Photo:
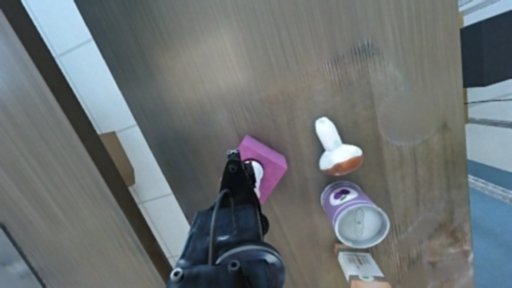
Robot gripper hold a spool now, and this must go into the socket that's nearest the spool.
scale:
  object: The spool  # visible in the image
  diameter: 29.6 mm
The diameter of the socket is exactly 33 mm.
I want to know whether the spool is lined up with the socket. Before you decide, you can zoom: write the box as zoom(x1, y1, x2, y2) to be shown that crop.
zoom(200, 110, 300, 210)
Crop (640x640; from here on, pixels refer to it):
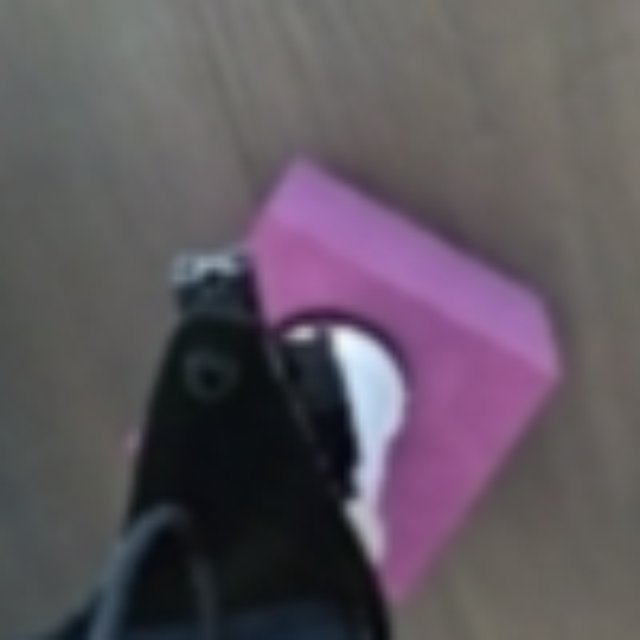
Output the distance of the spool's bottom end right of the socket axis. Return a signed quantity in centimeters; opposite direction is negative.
0.1
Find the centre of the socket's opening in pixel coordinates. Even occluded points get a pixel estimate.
x=327, y=386
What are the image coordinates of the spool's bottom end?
x=329, y=393
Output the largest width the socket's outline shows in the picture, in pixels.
164 px
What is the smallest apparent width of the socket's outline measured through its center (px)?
150 px
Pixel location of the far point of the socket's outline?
x=308, y=458
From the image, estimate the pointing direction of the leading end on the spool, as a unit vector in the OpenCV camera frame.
[0.11, -0.32, 0.94]
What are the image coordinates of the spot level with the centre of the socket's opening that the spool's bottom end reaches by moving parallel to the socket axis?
x=331, y=387
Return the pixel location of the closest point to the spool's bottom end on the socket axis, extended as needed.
x=325, y=392
